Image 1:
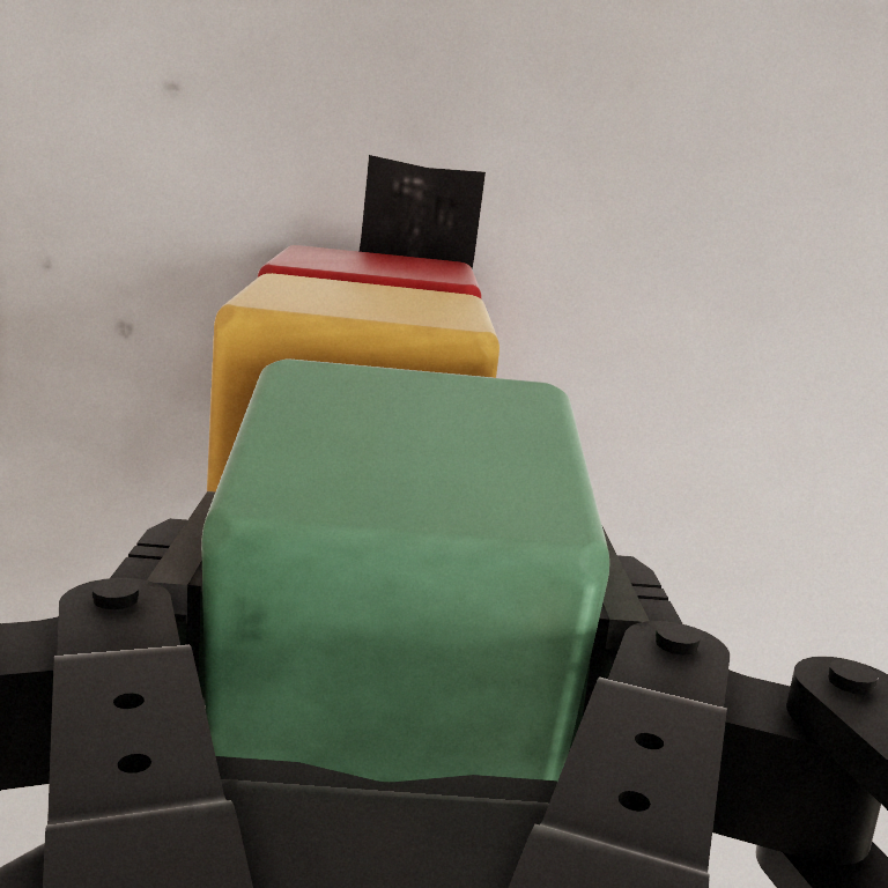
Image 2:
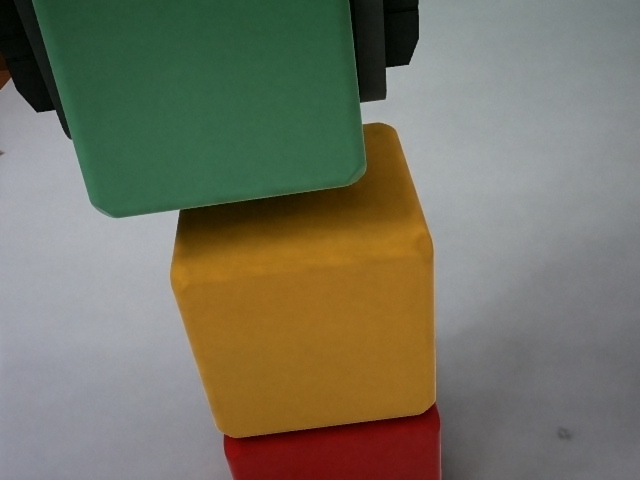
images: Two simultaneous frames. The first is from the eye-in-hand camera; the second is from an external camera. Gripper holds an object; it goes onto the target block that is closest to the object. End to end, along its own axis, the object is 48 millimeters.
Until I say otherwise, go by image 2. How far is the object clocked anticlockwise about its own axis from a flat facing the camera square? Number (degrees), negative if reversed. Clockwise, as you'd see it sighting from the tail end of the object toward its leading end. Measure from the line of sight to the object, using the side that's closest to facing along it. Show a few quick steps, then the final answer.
Across its leading end, its midline runs from [122, 178] to [354, 145]
Square to the camera, that would run from [120, 182] to [352, 142]
So it's rolled about 6° clockwise
=> -6

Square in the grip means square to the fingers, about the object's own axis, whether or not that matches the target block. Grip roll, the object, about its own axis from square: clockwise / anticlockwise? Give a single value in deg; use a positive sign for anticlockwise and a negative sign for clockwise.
-1

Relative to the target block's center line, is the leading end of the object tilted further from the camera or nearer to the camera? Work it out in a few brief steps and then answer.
If it were straight, the object would be seen about 60° from end-on
It's seen about 72° from end-on
Its tail end leans 72 - 60 = 12° further from the camera, so its leading end points nearer to the camera
=> nearer

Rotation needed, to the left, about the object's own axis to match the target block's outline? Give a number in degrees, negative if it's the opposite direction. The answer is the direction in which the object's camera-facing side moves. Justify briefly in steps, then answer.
Across its leading end, its midline runs from [122, 178] to [354, 145]
Matched to the target block, that would run from [122, 178] to [354, 146]
So it's rolled about 1° to the right
=> 1

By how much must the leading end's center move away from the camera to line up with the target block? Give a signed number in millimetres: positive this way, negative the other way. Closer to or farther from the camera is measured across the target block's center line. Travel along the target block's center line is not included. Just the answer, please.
-4.5

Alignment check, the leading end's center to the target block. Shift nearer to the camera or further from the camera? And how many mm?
4.5 mm nearer

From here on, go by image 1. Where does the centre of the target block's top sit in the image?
[346, 459]

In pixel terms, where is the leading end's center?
[405, 495]

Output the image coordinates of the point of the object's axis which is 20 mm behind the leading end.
[401, 566]

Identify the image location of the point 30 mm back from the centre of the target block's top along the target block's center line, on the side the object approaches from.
[331, 524]

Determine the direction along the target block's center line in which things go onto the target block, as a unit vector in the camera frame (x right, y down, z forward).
[-0.02, -0.29, 0.96]

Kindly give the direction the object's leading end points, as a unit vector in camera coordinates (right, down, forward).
[0.00, -0.49, 0.87]

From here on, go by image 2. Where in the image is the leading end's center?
[238, 162]

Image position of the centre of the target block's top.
[294, 186]

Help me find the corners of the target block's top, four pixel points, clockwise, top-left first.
[188, 143], [392, 116], [433, 241], [166, 276]

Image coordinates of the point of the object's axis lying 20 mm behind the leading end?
[219, 62]

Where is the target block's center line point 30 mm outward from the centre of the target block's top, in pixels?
[271, 43]

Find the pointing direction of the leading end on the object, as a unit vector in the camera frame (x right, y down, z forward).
[0.13, 0.90, 0.42]

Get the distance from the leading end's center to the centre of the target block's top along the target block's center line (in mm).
5.1

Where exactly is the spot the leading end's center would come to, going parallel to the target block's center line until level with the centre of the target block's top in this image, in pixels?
[242, 183]

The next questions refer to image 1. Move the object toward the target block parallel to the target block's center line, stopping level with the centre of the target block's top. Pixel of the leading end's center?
[406, 485]

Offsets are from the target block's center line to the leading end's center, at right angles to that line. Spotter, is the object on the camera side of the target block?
No

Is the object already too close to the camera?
No
